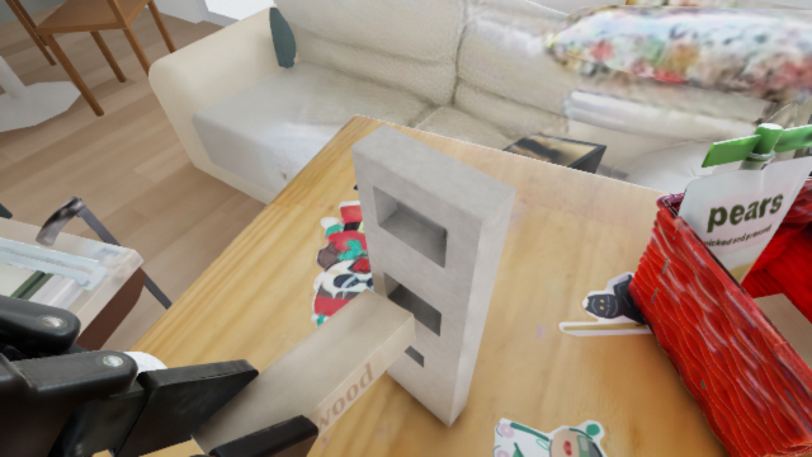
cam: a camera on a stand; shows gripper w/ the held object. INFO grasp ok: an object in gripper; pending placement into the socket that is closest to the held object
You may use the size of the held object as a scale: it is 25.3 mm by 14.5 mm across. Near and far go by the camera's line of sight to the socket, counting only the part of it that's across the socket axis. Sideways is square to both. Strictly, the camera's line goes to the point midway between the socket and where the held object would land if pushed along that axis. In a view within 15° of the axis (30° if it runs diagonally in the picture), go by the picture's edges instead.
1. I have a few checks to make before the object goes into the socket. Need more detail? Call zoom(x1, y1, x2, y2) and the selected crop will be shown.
zoom(270, 147, 580, 457)
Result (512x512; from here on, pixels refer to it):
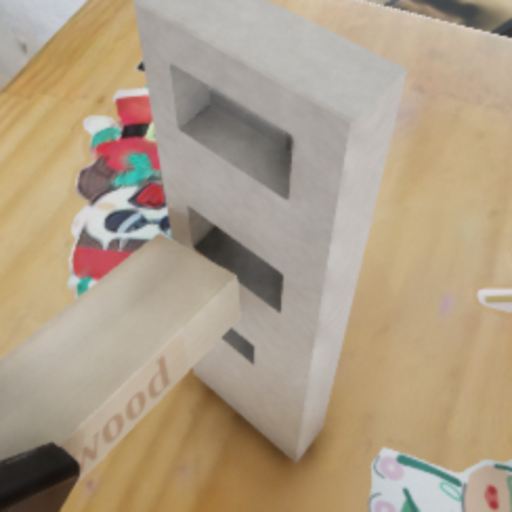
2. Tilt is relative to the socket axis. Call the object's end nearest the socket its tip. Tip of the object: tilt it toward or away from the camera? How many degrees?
Toward, 9°
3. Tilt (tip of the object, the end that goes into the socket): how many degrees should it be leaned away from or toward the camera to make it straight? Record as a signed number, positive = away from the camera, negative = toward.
-9°
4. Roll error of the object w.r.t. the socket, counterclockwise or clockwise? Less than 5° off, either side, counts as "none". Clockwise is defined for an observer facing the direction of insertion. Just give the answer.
counterclockwise
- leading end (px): [199, 273]
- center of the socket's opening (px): [234, 259]
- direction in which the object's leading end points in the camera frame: [0.64, -0.47, 0.61]
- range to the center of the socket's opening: 16.6 cm
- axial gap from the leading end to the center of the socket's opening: 8.4 mm
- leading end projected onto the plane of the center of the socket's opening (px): [222, 250]
